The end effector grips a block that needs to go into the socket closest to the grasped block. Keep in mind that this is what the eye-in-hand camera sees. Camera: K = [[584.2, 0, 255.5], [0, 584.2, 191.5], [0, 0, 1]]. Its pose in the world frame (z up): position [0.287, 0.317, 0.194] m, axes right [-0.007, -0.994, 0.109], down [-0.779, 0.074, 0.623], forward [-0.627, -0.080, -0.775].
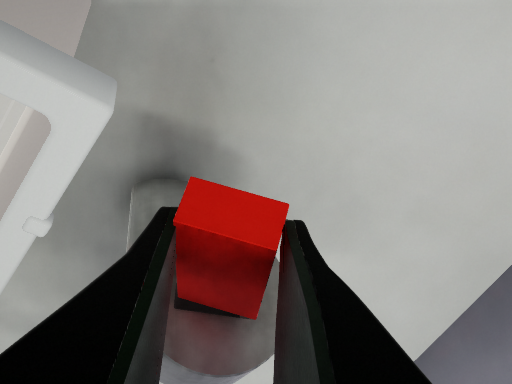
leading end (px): (222, 289)
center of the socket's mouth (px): (216, 292)
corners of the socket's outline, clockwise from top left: (177, 264), (256, 277), (255, 320), (173, 308)
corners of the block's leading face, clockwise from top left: (190, 259), (266, 281), (256, 320), (177, 297)
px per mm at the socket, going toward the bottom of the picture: 3.0
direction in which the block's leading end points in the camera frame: [-0.09, 0.50, 0.86]
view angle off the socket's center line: 26°
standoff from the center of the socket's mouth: 4 mm
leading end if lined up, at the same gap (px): (221, 287)
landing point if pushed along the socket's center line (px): (218, 294)
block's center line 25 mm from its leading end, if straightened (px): (250, 257)
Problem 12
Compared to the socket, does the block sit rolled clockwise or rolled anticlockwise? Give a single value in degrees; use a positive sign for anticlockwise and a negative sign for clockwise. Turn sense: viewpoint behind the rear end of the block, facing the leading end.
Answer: -14
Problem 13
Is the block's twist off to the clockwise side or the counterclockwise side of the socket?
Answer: clockwise
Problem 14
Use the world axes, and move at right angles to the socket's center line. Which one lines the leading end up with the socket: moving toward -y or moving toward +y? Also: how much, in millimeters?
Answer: 0 mm
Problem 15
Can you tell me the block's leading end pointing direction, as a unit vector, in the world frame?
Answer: [-0.93, 0.06, -0.36]
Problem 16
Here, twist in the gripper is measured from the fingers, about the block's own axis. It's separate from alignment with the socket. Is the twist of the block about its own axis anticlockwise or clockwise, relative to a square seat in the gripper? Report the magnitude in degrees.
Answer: clockwise, 12°
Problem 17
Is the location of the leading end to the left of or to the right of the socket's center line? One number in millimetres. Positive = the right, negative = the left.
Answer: 1
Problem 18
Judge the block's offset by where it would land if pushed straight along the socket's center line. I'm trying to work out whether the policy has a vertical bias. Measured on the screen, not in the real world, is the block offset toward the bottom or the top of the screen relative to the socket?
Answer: Bottom
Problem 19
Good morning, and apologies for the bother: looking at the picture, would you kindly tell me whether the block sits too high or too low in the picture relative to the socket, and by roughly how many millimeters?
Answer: Too low, by 1 mm
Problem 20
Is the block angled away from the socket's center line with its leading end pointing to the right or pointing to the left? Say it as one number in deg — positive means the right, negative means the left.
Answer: 15
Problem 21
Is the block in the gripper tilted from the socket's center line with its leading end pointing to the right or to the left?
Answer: right
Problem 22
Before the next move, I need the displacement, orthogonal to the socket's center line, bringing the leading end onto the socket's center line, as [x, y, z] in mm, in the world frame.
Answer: [0.4, 0.5, -0.6]
